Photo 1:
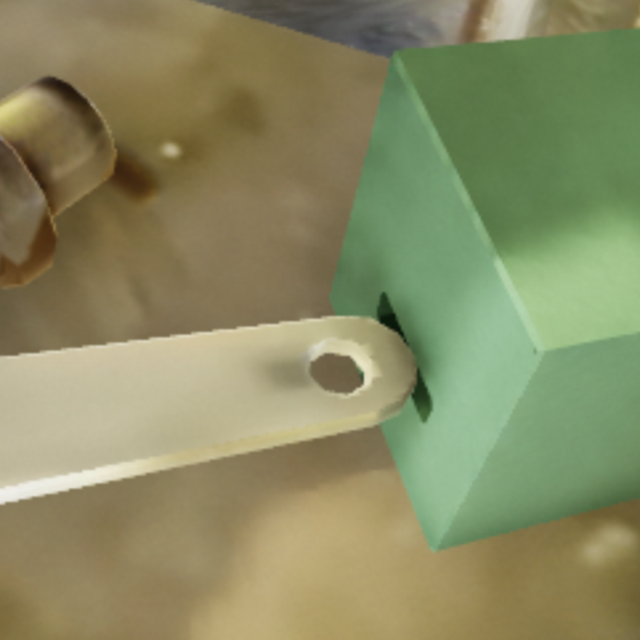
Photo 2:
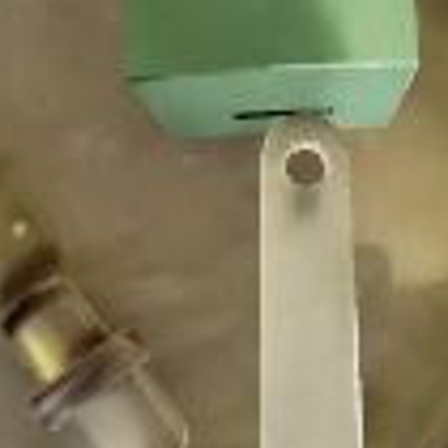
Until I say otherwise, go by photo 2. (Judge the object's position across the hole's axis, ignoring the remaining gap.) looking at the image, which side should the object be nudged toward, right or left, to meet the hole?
left

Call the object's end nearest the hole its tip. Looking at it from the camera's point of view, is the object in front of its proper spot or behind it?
front

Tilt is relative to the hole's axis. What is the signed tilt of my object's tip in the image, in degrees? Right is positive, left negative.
1.5°

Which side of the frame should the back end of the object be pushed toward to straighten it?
Right

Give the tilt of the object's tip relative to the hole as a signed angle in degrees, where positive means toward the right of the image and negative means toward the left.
+1.5°
